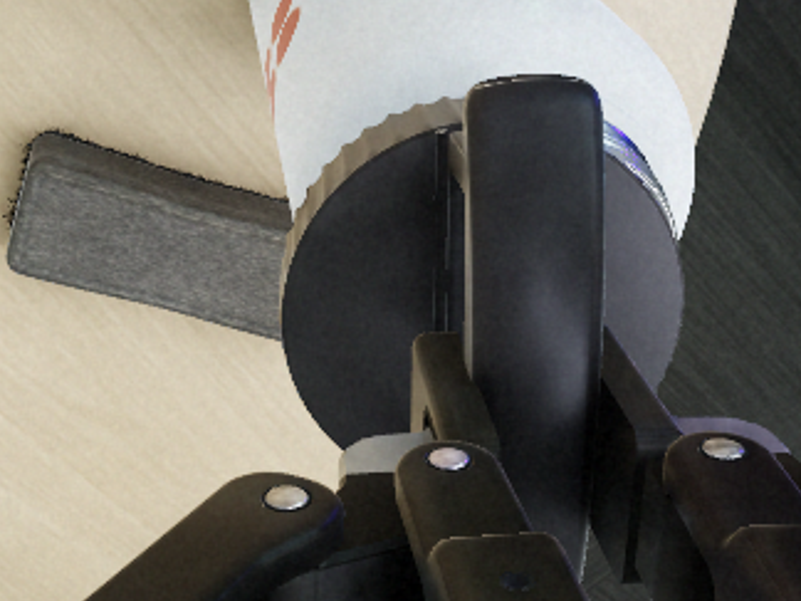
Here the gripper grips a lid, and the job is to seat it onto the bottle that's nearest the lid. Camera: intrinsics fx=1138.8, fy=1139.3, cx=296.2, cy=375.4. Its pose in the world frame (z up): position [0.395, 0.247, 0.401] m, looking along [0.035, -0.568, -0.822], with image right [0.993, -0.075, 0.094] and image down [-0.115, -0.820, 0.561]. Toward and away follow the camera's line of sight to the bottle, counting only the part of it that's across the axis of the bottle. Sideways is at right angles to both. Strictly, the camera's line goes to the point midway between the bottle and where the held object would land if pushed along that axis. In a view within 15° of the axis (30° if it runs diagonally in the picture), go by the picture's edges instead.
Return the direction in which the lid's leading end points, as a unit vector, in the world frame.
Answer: [0.07, -0.17, -0.98]

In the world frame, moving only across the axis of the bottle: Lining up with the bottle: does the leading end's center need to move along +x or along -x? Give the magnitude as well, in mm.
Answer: +x, 18 mm

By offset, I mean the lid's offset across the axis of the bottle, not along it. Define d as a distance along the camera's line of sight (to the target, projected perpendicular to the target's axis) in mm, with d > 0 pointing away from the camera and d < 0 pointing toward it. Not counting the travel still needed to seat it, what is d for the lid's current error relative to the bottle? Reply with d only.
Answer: -16

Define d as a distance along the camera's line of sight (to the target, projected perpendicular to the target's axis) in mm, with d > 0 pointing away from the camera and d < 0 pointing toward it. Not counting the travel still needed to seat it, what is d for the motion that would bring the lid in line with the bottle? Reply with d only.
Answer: 16

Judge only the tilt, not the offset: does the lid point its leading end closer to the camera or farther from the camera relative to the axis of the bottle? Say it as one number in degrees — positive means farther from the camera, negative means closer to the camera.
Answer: 10.3

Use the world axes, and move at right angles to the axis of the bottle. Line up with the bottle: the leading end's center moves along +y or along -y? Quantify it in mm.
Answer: -y, 10 mm

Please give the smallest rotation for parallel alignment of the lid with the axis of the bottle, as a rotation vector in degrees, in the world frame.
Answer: [10, 4, 0]
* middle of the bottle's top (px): (538, 279)
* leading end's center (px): (464, 278)
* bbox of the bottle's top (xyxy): [395, 145, 679, 395]
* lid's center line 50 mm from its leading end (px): (514, 397)
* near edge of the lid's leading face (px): (381, 116)
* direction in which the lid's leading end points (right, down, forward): [-0.01, -0.42, 0.91]
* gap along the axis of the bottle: 13 mm
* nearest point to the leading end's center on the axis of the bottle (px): (556, 312)
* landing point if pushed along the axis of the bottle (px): (450, 246)
